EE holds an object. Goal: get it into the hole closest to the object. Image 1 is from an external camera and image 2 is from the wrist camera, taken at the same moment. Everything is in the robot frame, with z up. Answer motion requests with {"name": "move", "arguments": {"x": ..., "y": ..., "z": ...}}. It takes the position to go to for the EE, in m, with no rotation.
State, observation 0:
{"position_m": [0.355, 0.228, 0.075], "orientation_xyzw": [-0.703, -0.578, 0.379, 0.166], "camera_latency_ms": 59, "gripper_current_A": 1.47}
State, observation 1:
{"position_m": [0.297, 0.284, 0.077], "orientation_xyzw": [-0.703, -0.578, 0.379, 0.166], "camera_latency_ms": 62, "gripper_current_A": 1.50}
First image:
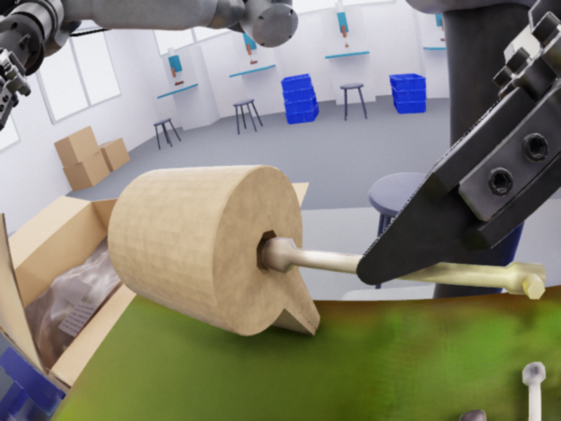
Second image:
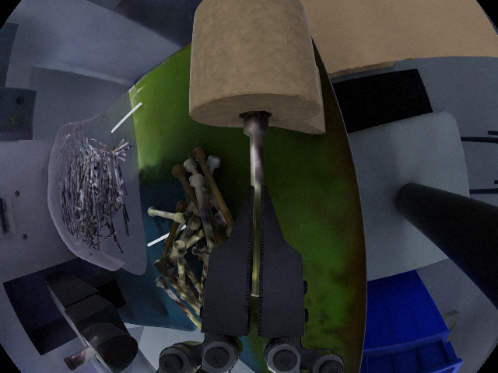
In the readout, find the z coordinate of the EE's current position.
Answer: 0.077 m
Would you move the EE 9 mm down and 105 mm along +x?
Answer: {"name": "move", "arguments": {"x": 0.402, "y": 0.284, "z": 0.068}}
